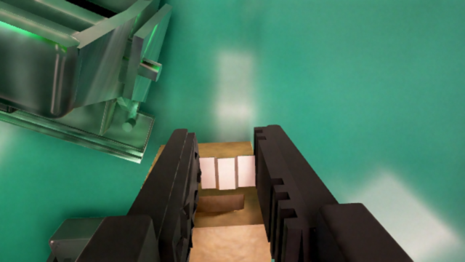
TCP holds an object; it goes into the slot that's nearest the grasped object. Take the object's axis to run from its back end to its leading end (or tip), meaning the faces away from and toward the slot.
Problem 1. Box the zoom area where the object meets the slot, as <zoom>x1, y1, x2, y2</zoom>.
<zoom>120, 52, 330, 262</zoom>
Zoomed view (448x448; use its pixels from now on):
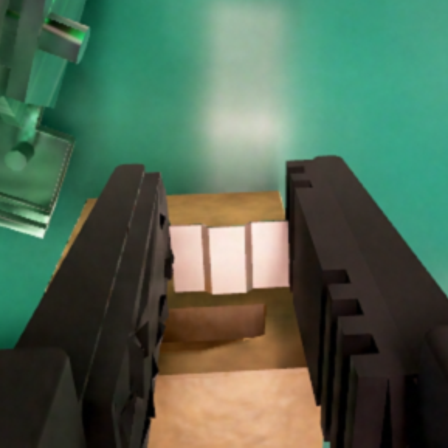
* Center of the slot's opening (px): (184, 328)
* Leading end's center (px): (234, 286)
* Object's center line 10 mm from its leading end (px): (232, 222)
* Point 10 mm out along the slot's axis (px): (180, 267)
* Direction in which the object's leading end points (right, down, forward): [0.03, 0.92, 0.38]
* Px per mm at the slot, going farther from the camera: 5.0
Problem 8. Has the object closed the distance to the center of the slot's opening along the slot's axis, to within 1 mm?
No
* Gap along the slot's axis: 4 mm
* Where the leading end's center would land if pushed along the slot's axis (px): (235, 311)
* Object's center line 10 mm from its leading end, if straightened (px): (232, 223)
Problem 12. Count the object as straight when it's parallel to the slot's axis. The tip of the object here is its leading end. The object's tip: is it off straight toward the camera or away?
Toward, by 2°.
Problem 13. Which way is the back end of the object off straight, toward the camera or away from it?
Away from the camera, by 2°.
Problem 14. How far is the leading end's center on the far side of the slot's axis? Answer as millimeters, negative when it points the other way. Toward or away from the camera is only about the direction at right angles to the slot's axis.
3
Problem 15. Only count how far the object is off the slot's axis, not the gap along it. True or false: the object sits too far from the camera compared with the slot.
True
